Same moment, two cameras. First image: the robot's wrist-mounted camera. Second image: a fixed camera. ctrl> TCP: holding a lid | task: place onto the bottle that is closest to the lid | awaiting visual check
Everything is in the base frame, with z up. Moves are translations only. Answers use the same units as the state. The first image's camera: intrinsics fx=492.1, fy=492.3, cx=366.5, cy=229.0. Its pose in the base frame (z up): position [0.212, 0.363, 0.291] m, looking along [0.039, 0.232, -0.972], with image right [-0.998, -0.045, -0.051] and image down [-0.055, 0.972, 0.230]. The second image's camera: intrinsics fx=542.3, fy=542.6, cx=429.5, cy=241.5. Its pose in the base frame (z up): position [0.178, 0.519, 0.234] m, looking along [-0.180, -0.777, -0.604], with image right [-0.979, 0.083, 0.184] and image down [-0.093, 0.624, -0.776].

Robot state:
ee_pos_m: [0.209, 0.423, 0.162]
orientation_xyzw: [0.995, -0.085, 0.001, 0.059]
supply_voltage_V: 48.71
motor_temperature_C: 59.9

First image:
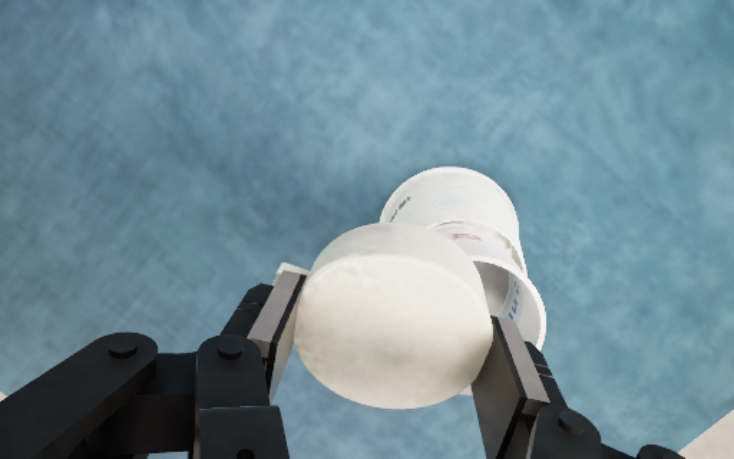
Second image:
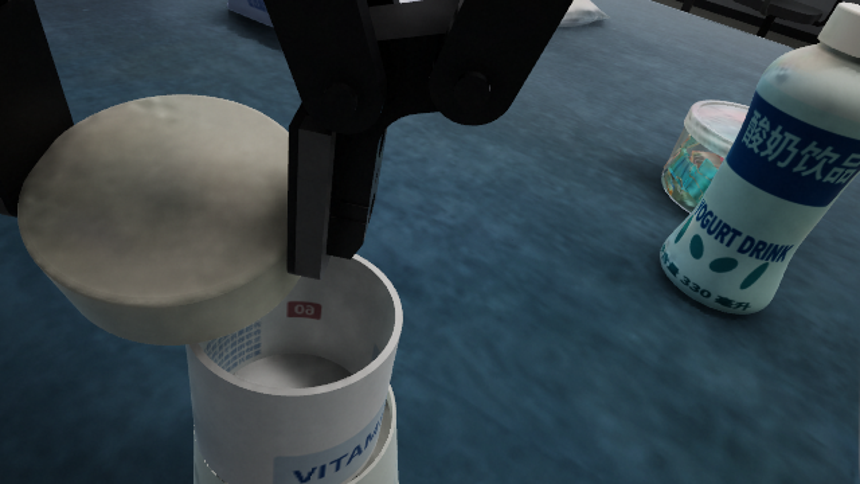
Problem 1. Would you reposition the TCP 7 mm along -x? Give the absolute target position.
[0.202, 0.423, 0.162]
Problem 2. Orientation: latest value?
[0.995, -0.085, 0.001, 0.059]
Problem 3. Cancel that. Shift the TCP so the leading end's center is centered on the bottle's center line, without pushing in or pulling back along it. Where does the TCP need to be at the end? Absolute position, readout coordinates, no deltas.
[0.184, 0.435, 0.162]
